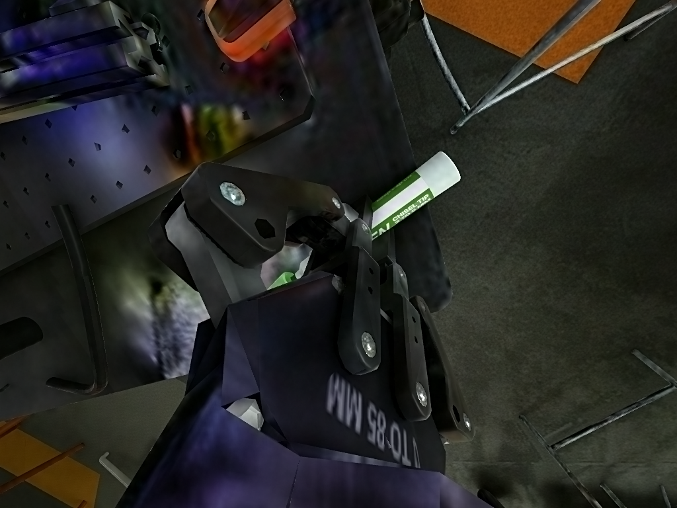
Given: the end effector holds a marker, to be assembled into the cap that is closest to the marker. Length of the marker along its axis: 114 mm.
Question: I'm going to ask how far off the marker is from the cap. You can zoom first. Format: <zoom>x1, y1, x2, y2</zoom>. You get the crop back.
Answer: <zoom>250, 230, 350, 330</zoom>
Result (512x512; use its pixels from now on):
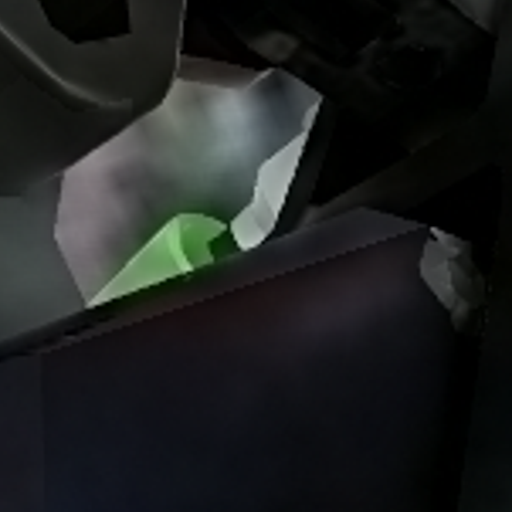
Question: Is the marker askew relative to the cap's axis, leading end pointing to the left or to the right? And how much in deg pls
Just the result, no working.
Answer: Left, 9.2 degrees
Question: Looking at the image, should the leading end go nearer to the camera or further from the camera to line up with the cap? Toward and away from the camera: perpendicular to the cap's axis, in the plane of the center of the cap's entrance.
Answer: Further
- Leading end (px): [220, 256]
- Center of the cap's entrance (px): [221, 260]
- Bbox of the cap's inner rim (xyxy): [180, 222, 262, 300]
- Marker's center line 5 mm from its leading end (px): [248, 235]
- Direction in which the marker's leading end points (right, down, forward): [-0.78, 0.56, 0.29]
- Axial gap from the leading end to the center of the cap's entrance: 3 mm
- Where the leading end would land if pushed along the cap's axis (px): [204, 272]
